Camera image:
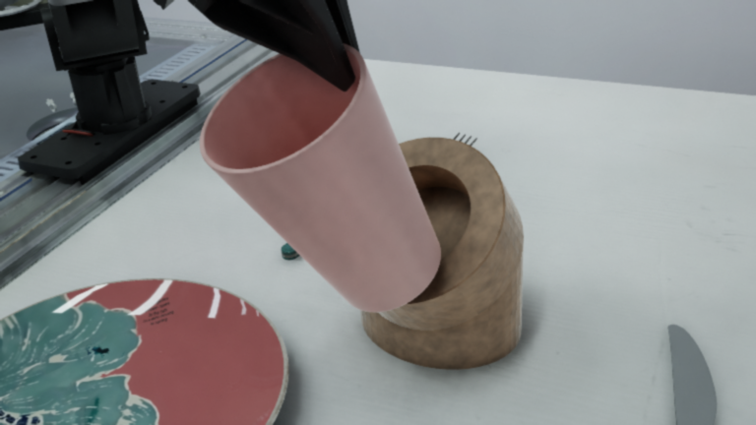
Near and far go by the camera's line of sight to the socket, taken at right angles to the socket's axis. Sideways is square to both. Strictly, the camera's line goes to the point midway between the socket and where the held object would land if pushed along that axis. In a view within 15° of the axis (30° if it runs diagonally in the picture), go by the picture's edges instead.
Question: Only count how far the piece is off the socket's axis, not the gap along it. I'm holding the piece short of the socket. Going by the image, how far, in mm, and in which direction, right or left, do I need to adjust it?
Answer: 29 mm, right
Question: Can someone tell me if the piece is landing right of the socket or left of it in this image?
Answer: It's landing left of it.
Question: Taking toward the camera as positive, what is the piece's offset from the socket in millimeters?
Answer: 23 mm
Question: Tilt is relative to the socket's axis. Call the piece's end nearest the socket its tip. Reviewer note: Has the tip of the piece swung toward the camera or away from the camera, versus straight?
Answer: The tip has swung 13.2° toward the camera.
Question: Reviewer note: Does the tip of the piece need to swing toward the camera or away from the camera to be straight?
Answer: The tip needs to swing 13.2° away from the camera.
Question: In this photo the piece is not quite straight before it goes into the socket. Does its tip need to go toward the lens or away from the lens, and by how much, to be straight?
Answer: Away from the lens, 13.2°
